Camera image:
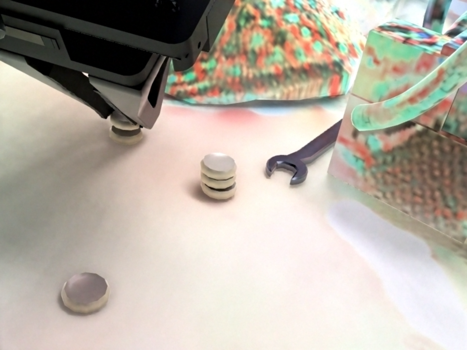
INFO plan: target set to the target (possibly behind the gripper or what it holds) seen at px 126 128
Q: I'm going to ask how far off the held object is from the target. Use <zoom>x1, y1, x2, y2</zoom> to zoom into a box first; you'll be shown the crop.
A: <zoom>70, 80, 170, 180</zoom>
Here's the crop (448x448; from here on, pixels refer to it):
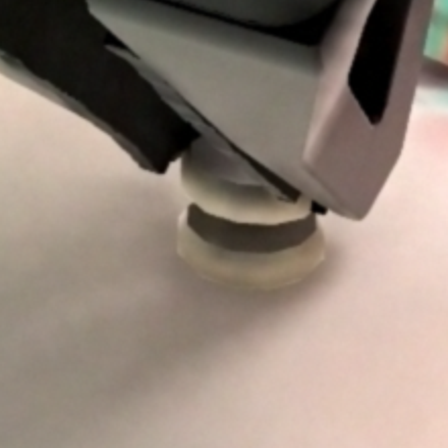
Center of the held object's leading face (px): x=253, y=191
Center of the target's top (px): x=252, y=218
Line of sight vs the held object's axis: 62.2°
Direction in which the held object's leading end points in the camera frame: [-0.16, 0.84, 0.52]
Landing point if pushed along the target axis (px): x=252, y=217

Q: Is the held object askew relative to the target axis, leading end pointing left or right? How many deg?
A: Left, 1.4°

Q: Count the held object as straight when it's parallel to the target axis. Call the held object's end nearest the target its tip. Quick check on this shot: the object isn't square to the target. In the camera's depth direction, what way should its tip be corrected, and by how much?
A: Away from the camera, 3.5°

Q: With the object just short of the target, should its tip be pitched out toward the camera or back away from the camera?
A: Back away from the camera
